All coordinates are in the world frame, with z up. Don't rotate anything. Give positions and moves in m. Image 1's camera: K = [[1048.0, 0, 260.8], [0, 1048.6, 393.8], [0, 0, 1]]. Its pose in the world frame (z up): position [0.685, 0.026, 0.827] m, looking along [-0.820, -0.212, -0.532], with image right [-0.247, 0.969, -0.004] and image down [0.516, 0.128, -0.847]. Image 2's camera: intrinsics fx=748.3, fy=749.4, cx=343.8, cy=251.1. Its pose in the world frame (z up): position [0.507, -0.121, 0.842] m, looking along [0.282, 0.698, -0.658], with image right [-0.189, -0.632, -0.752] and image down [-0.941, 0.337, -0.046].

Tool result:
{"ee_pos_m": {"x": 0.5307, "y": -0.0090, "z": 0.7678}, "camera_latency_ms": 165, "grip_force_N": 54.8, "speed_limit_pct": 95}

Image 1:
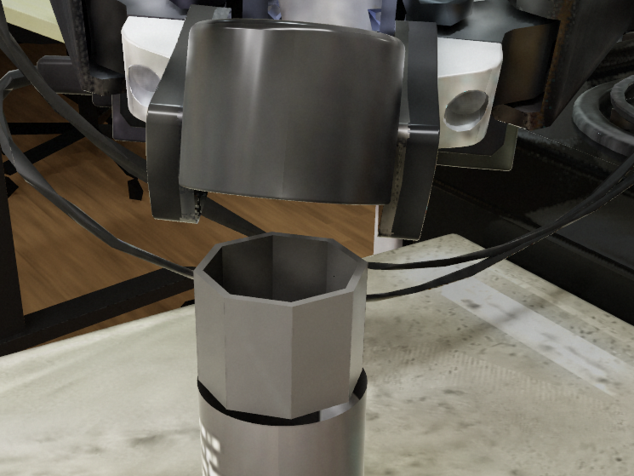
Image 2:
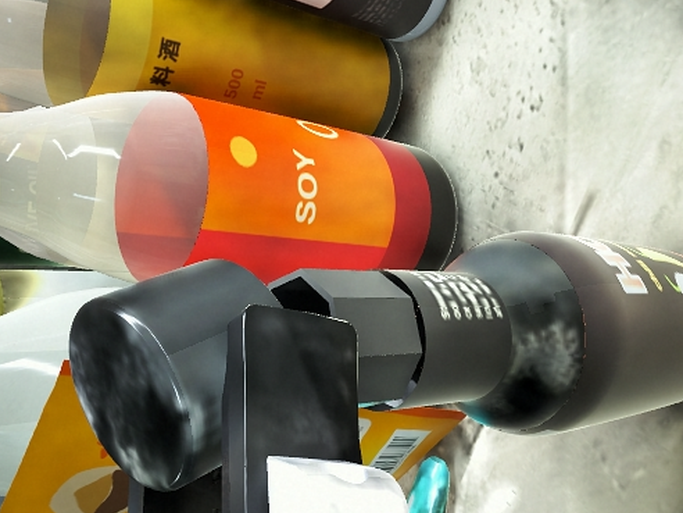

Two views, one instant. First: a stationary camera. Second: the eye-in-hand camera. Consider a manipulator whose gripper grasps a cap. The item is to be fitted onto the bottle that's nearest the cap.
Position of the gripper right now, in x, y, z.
{"x": 0.5307, "y": -0.0090, "z": 0.7678}

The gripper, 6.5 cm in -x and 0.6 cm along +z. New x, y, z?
{"x": 0.4657, "y": -0.0090, "z": 0.7738}

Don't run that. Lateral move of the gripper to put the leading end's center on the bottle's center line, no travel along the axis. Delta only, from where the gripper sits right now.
{"x": 0.0001, "y": -0.0004, "z": 0.0000}
